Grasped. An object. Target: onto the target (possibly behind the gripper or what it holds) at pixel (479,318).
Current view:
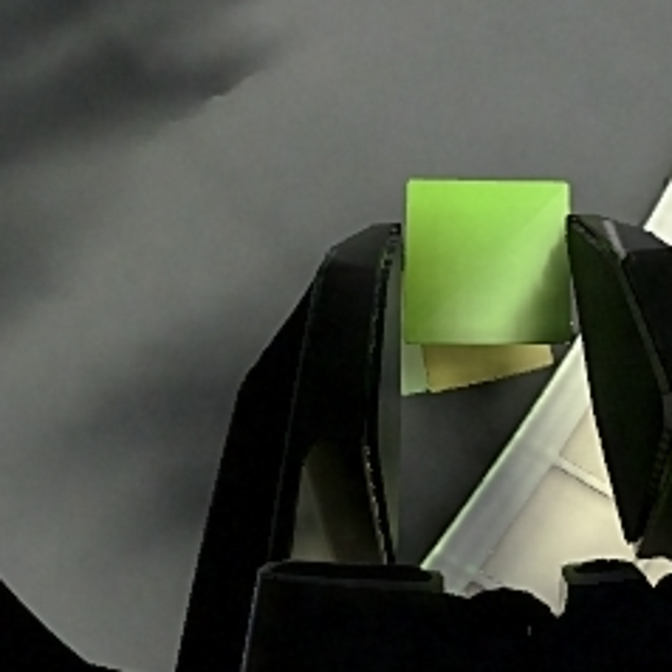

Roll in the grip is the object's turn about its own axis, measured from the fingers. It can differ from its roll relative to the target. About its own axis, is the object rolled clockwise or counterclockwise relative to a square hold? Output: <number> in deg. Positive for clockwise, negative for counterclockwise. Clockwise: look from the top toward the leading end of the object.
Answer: 1.2
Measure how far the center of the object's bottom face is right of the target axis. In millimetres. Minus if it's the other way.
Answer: -1.7
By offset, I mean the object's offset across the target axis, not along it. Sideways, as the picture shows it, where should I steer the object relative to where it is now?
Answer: Further right
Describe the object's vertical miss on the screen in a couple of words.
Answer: Too far up
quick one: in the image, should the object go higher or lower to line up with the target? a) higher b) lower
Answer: b
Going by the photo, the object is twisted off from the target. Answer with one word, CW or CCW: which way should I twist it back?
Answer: CCW
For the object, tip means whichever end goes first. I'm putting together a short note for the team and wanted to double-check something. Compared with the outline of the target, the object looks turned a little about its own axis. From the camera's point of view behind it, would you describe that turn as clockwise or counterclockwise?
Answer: Clockwise
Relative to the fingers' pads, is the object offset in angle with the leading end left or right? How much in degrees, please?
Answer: Unclear from this view: probably between 24.0° left and 10.0° right. A closer look or another angle would help.
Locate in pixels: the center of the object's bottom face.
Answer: [487, 263]
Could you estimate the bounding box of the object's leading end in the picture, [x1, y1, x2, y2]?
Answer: [403, 183, 568, 343]
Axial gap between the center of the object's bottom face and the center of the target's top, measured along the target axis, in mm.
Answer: Can't tell exactly from nearly end-on: probably 34 to 50 mm. A look from the side would settle it.
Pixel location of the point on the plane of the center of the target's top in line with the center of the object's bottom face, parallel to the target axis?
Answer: [471, 307]
